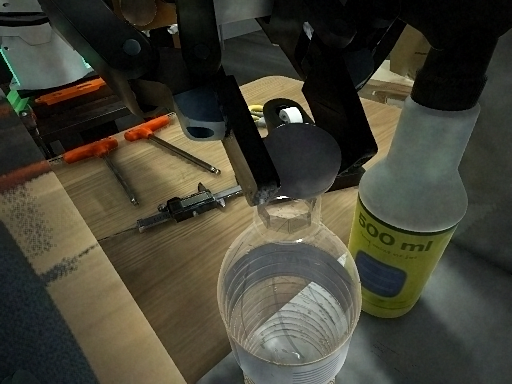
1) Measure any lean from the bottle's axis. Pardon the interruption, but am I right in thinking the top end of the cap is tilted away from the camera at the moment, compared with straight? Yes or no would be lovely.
No

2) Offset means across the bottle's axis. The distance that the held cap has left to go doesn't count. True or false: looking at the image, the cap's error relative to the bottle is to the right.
True

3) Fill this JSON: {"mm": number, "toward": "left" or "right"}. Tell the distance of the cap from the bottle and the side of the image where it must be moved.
{"mm": 3.7, "toward": "left"}

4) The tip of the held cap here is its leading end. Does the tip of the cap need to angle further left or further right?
Further right

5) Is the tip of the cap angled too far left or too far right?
Too far left

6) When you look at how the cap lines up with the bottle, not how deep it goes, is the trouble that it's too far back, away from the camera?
Yes

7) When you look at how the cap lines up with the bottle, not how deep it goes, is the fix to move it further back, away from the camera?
No

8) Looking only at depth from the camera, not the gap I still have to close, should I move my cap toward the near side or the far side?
Toward the near side.
